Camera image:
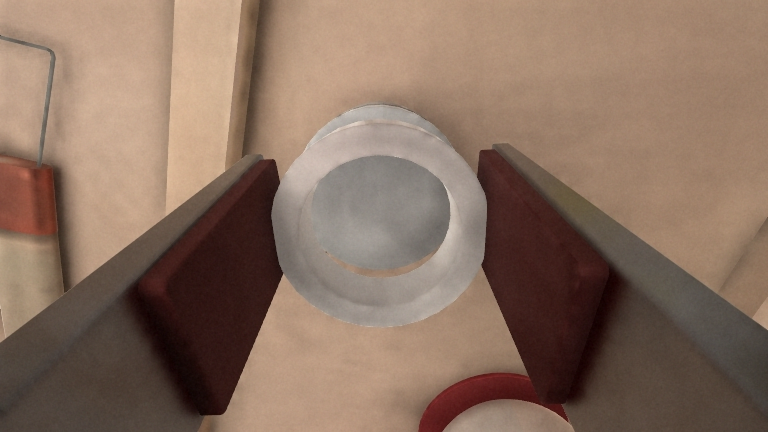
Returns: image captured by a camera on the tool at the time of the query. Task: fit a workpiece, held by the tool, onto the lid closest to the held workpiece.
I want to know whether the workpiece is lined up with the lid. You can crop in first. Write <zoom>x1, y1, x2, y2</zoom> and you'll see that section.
<zoom>240, 50, 550, 360</zoom>
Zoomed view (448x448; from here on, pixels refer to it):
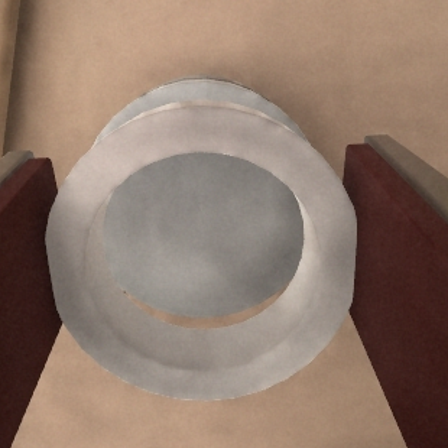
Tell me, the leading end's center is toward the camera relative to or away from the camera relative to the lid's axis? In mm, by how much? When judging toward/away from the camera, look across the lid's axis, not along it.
0 mm
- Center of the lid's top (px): [202, 211]
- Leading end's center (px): [203, 239]
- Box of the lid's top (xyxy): [78, 82, 324, 319]
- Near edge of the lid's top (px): [203, 81]
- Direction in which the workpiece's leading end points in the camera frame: [0.00, -0.34, 0.94]
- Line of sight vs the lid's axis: 16.5°
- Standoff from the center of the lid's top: 16 mm
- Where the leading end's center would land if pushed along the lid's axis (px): [203, 212]
